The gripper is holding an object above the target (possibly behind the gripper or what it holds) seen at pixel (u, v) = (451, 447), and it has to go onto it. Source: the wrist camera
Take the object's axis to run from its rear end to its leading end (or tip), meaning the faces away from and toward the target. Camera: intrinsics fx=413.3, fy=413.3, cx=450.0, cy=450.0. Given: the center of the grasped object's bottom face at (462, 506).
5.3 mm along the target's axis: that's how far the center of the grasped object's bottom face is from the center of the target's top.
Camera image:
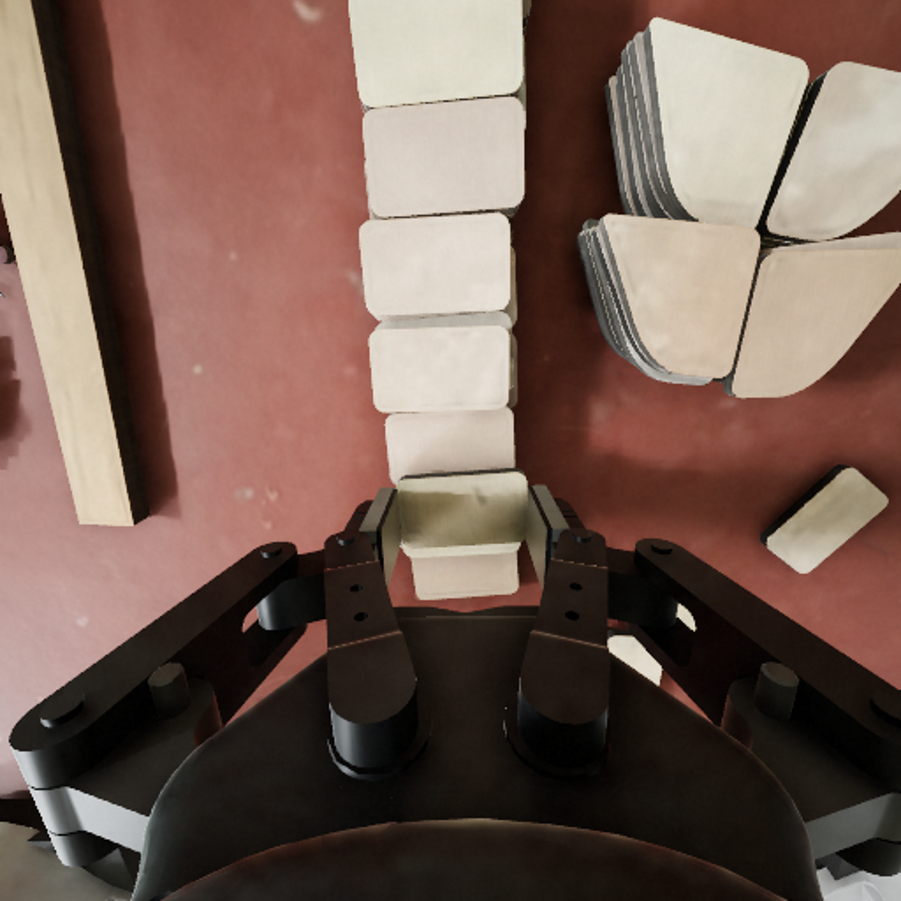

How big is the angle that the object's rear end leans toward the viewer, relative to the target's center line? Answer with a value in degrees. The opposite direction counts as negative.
-1
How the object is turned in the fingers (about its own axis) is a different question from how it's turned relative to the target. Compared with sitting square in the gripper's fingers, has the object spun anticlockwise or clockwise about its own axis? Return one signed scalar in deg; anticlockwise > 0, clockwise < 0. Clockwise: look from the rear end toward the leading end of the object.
+3
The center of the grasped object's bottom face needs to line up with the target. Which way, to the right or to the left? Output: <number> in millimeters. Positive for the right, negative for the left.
-4.7
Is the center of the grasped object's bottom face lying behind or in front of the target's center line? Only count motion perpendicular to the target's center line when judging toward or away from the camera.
behind
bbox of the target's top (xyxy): [383, 404, 516, 487]
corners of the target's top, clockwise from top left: (383, 414), (513, 404), (516, 479), (392, 487)
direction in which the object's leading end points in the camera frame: [0.02, -0.31, 0.95]
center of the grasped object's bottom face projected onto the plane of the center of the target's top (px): (462, 500)
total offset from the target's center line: 22.3 mm
